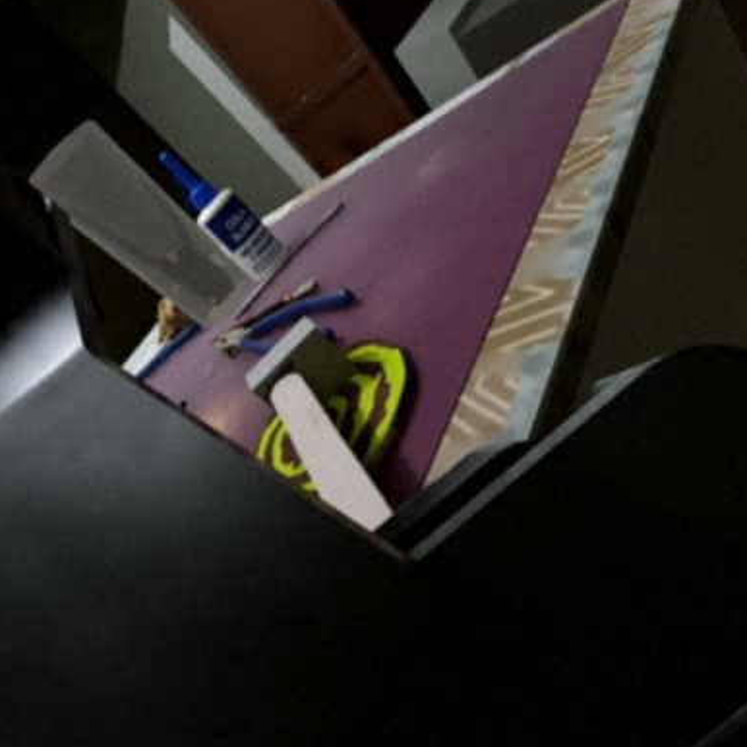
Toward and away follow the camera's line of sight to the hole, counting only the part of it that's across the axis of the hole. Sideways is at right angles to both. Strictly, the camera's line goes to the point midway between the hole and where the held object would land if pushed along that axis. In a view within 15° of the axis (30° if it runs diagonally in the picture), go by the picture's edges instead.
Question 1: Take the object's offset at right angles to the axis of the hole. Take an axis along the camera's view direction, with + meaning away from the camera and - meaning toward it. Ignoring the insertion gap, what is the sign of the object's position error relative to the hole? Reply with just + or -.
+
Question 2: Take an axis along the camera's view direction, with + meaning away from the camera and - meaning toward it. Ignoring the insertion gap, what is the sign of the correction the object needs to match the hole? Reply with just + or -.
-
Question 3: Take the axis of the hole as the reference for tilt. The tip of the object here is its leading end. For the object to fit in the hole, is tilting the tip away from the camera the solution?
Yes
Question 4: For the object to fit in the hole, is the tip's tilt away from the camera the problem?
No
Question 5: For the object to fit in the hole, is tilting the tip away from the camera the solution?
Yes
